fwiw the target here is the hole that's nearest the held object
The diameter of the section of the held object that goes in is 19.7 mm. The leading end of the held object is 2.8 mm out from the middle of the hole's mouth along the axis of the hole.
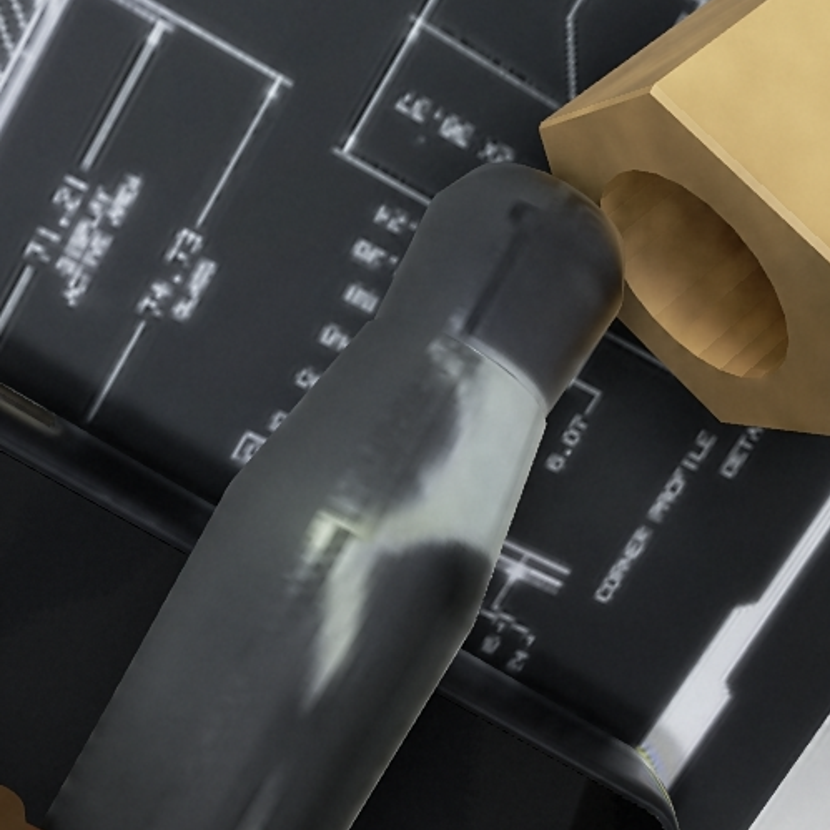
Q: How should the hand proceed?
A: Tilt the held object's back end 20.3° up in the image and 4.1° farther from the camera, pivoting on its leading end. Move the held object 11 mm down in the image and 9 mm closer to the camera. Then guide it straight in.
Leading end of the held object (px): [545, 220]
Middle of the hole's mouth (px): [689, 277]
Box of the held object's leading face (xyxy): [462, 156, 632, 278]
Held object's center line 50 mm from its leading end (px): [234, 762]
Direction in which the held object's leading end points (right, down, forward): [0.45, -0.80, 0.39]
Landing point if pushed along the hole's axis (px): [569, 202]
